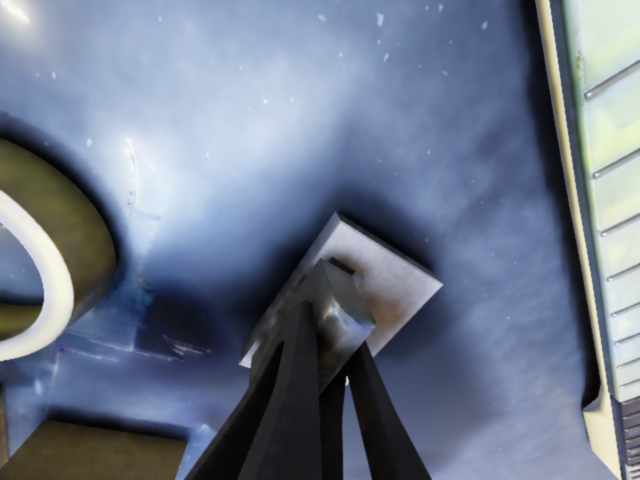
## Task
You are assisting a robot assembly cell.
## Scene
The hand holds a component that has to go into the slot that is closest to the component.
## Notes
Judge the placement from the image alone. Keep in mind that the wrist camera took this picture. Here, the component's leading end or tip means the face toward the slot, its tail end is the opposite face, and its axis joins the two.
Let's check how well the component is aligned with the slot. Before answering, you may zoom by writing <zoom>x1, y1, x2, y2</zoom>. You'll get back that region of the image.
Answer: <zoom>220, 190, 440, 410</zoom>
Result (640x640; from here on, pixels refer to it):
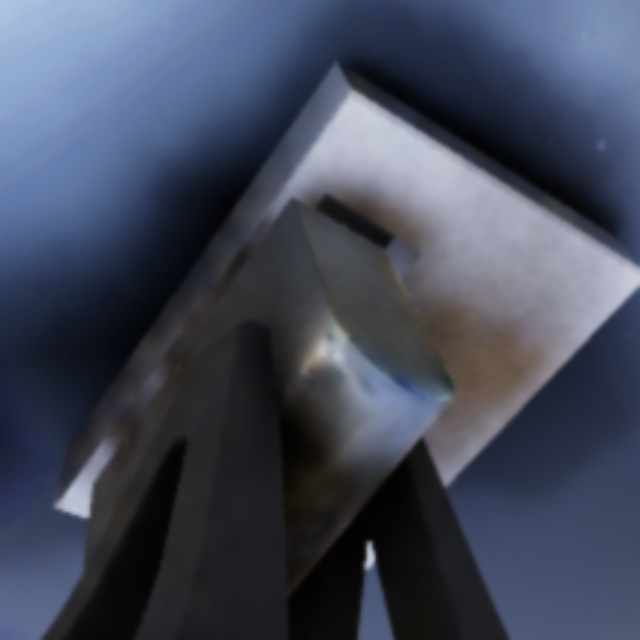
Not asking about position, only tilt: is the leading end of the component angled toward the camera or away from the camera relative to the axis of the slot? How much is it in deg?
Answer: 0.5° toward
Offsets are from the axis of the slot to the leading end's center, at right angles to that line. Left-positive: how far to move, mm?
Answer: -5.5 mm
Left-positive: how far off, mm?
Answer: 5.5 mm
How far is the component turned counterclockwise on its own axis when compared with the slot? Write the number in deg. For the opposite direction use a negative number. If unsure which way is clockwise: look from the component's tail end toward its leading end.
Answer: +0.4
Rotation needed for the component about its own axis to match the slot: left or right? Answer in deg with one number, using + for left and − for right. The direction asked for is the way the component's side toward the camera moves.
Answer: -0.4
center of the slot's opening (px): (268, 366)
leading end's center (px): (236, 371)
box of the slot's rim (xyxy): [121, 193, 431, 506]
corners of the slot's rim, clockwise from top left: (325, 193), (431, 252), (221, 506), (121, 468)
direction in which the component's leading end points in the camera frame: [-0.17, -0.41, 0.90]
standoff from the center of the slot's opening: 3.2 mm
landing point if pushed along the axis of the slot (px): (235, 357)
